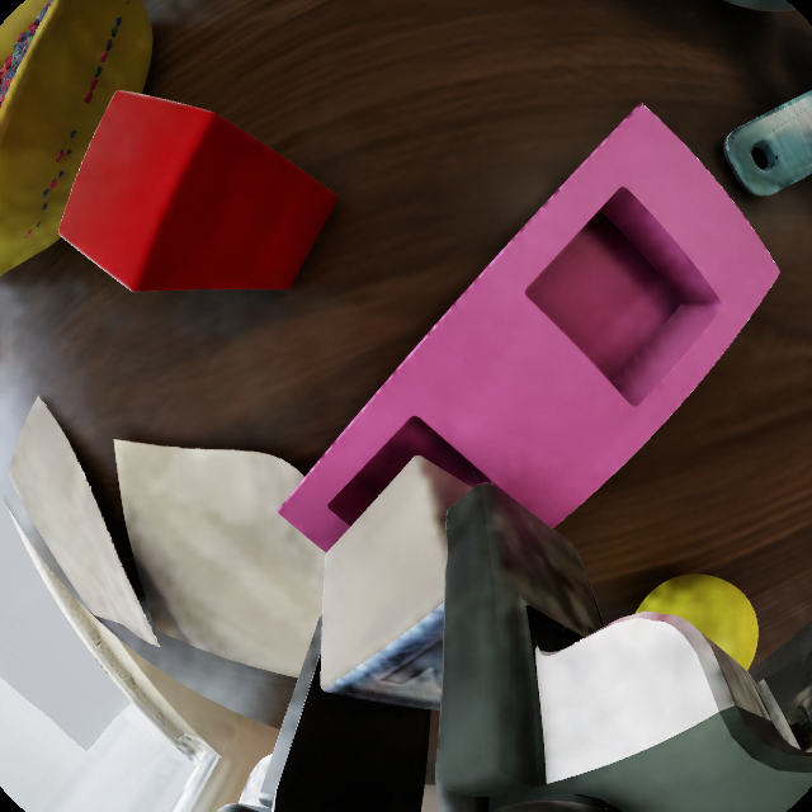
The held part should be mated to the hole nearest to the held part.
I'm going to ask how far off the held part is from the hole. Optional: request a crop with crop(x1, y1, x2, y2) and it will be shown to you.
crop(230, 310, 660, 740)
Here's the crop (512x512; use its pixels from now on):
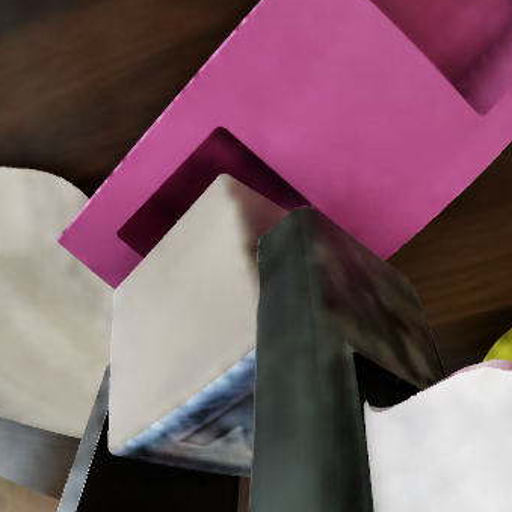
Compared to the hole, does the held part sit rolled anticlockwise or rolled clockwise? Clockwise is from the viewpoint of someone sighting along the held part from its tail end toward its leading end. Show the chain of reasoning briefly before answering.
Across its leading end, its midline runs from (185, 321) to (295, 213)
Matched to the hole, that would run from (183, 321) to (297, 215)
So it's rolled about 2° anticlockwise
Final answer: anticlockwise
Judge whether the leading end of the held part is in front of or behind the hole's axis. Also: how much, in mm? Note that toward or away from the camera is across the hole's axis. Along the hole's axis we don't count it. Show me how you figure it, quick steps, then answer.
Leading end at (237, 273), hole at (231, 240)
Gap along the axis ≈ 7.1 mm
Pushed straight in, it lands at (241, 249)
Its miss has a component of 6.2 px away from the viewer
Scale that way ≈ 4.96 px/mm
Offset = 6.2 / 4.96 = 1.2 mm
Final answer: 1.2 mm behind
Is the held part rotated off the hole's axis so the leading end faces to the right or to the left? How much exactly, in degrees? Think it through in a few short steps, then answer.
Leading end at (237, 273)
10 mm back along its center line: (250, 319)
If it were straight, that would be at (229, 313)
The difference has a component of 22.3 px to the right
At about 7.2 px/mm, that's 22.3 / 7.2 = 3.1 mm
Its tail end leans asin(3.1 / 10) = 18° that way, so its leading end points to the left
Final answer: 18° left
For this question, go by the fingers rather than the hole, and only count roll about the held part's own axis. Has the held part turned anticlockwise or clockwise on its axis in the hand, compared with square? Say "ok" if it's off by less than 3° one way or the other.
ok
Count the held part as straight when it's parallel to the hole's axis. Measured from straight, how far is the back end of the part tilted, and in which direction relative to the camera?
6°, away from the camera
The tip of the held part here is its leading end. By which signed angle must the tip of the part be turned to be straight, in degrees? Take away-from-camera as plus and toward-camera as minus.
+6°
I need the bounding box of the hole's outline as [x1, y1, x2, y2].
[114, 122, 355, 332]
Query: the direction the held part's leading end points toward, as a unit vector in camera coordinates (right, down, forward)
[-0.14, -0.39, 0.91]
